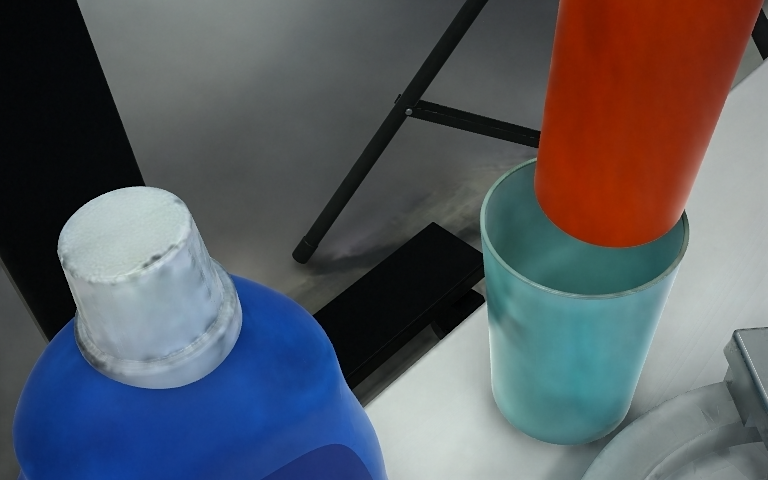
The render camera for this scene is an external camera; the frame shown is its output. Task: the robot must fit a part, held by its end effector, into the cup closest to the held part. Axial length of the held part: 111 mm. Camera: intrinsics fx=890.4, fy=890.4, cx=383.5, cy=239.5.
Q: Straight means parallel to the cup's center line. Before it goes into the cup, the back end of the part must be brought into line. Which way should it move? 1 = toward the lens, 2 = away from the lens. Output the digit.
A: 2

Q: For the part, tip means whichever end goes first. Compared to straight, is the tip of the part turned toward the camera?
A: No

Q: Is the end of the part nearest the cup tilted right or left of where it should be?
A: left

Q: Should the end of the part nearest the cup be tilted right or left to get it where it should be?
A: right

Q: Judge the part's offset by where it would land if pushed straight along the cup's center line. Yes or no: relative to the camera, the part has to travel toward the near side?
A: Yes

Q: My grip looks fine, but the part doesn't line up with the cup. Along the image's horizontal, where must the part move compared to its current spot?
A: To the left of it.
